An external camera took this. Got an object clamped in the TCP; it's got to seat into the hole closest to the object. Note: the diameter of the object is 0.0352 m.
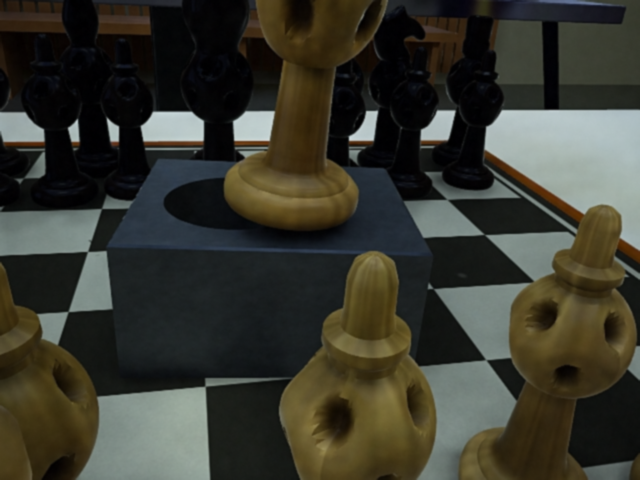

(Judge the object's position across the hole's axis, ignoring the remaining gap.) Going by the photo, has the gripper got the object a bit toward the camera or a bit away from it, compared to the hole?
A bit toward the camera, 10.2 mm.

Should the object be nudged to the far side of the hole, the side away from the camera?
Yes

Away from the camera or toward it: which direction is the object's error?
Toward the camera.

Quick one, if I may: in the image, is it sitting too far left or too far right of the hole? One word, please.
right

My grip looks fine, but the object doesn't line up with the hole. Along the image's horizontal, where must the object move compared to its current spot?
To the left of it.

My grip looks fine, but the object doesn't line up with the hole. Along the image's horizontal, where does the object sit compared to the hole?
To the right of it.

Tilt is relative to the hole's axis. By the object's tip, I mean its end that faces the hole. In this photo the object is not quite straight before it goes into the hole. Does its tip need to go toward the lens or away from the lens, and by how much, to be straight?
Toward the lens, 3°

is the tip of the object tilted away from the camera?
yes

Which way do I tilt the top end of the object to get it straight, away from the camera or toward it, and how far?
Away from the camera, 3 degrees

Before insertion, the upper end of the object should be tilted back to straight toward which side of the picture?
Left

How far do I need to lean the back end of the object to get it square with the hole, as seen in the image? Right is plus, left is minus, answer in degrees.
-3°
